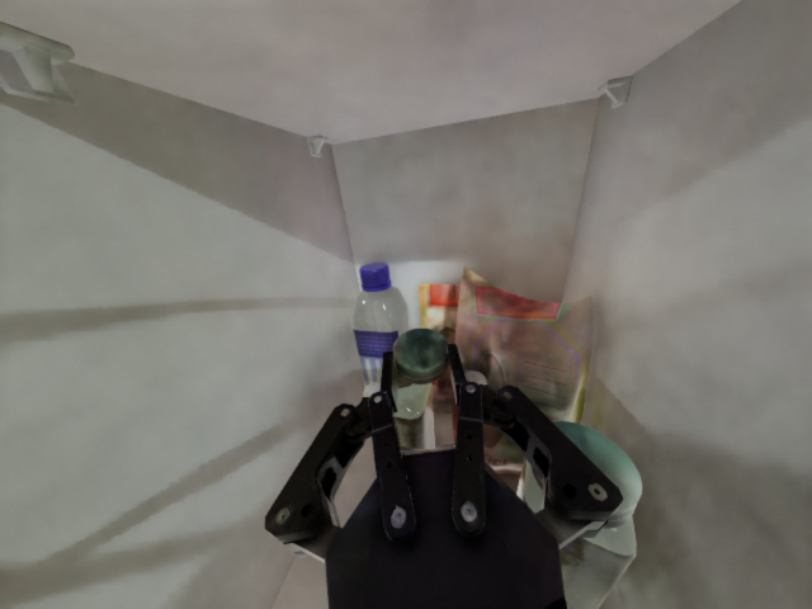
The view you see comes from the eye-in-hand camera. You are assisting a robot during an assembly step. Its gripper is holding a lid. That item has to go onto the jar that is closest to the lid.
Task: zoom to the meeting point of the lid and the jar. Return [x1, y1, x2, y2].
[320, 290, 480, 450]
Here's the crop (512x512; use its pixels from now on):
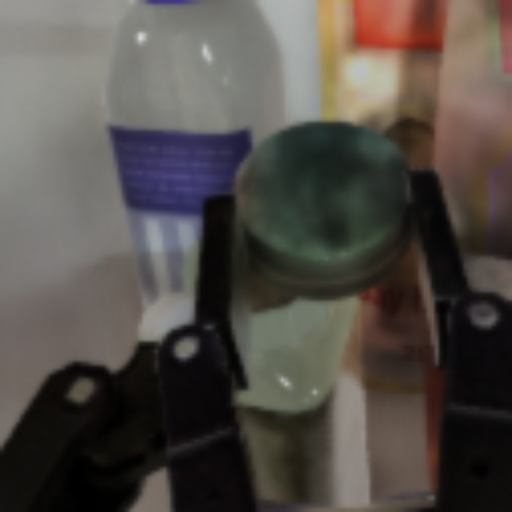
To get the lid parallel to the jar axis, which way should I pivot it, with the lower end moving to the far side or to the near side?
near side
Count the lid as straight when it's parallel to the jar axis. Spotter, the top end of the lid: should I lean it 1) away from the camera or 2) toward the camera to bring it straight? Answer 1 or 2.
1
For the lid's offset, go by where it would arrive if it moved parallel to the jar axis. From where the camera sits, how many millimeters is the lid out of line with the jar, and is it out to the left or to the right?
18.9 mm, to the right
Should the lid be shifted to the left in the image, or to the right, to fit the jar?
It should be shifted to the left.
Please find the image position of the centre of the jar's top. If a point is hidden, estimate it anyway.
[255, 262]
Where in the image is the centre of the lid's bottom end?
[325, 224]
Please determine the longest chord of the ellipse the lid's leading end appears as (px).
175 px
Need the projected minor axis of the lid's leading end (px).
141 px
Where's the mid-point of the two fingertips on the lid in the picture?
[324, 211]
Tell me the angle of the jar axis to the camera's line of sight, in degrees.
49.8°
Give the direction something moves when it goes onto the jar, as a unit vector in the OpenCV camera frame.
[0.10, 0.90, 0.42]
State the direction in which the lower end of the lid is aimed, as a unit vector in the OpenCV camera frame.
[0.10, 0.79, 0.60]
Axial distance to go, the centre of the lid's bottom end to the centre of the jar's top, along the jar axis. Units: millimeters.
10.1 mm
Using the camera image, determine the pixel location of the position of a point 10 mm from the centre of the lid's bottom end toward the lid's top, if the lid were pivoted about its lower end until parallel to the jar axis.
[321, 191]
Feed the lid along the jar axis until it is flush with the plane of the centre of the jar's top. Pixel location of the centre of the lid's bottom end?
[327, 255]
